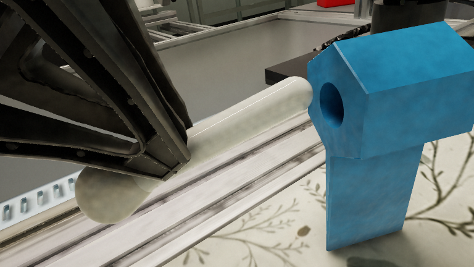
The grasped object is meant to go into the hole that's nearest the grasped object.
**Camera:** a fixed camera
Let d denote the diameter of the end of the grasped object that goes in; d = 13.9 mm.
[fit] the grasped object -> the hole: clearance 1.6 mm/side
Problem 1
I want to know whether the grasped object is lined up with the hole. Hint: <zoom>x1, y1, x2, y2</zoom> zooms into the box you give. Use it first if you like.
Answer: <zoom>190, 0, 380, 190</zoom>
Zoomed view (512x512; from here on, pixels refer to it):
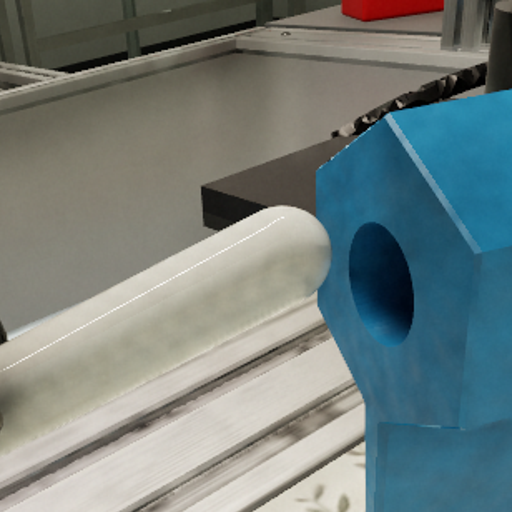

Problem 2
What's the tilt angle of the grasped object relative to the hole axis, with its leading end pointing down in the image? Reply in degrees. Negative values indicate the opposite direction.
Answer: -15

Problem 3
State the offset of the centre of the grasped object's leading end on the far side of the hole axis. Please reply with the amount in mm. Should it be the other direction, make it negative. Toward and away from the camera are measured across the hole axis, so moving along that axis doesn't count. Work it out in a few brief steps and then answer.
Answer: Leading end at [326, 232], hole at [378, 285]
Gap along the axis ≈ 6.4 mm
Pushed straight in, it lands at [370, 223]
Its miss has a component of 3.9 px toward the camera
Scale that way ≈ 3.59 px/mm
Offset = 3.9 / 3.59 = 1.1 mm
Answer: -1.1

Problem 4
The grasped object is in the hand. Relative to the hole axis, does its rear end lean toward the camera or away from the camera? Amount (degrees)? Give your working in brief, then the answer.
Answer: If it were straight, the grasped object would be seen about 66° from end-on
It's seen about 82° from end-on
Its rear end leans 82 - 66 = 16° away from the camera, so its leading end points toward the camera
Answer: Away, 16 degrees
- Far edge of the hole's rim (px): [351, 288]
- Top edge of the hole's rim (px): [366, 222]
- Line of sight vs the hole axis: 63 degrees
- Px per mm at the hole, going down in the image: 7.4
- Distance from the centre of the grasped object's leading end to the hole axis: 8.4 mm
